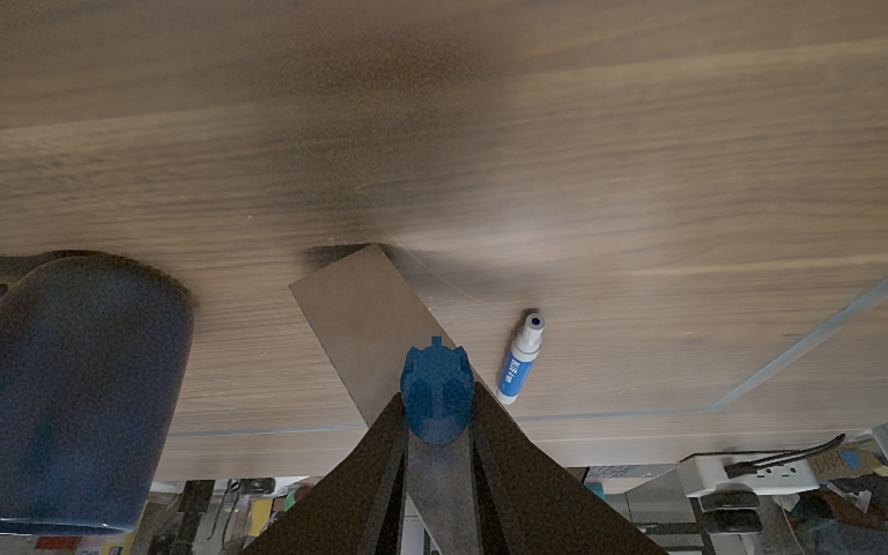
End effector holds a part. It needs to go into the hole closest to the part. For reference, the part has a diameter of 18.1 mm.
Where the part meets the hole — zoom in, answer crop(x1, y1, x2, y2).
crop(330, 325, 560, 555)
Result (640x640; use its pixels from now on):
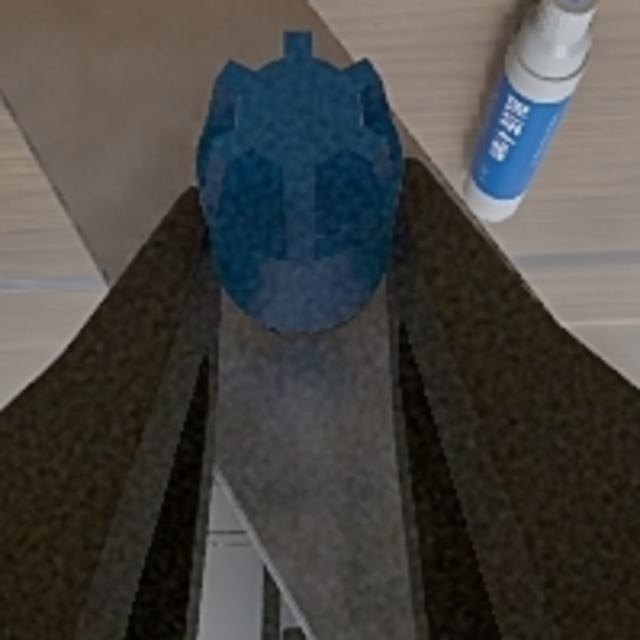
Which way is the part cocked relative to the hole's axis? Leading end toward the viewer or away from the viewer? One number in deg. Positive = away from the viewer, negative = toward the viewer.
-4.3
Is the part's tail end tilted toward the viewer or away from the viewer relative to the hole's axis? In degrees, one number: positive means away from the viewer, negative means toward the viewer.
4.3
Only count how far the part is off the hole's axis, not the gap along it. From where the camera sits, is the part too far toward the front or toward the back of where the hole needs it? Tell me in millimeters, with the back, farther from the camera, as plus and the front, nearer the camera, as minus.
-6 mm
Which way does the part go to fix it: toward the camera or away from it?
Away from the camera, 6 mm.
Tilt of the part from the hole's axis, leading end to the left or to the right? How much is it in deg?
right, 0.4°
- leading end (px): (301,242)
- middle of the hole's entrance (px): (302,252)
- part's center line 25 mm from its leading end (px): (299,128)
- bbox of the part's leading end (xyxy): [212, 159, 389, 334]
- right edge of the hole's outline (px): (383,252)
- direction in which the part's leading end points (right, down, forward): [-0.01, 0.64, 0.77]
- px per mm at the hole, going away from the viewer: 8.3
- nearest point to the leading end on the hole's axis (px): (303,182)
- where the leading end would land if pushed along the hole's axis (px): (300,305)
